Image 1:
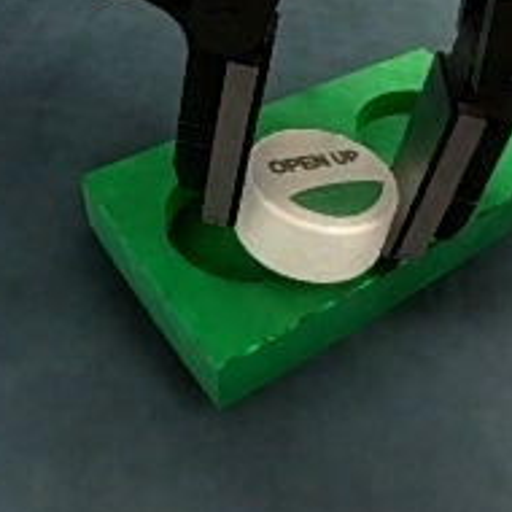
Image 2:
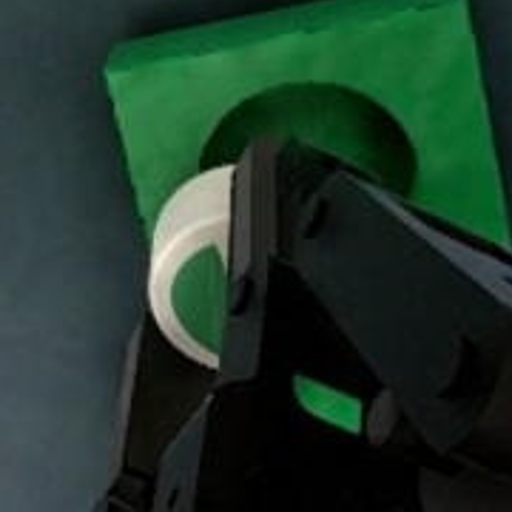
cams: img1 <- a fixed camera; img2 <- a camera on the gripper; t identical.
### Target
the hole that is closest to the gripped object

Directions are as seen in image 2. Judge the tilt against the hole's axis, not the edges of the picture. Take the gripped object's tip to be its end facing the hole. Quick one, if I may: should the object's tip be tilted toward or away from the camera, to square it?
Away
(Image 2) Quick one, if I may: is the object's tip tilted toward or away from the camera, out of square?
Toward
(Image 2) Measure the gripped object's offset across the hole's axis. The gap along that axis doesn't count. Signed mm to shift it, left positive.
-9.7 mm
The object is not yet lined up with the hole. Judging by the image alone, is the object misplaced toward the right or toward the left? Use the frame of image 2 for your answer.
Toward the left
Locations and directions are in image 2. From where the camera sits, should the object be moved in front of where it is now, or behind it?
in front
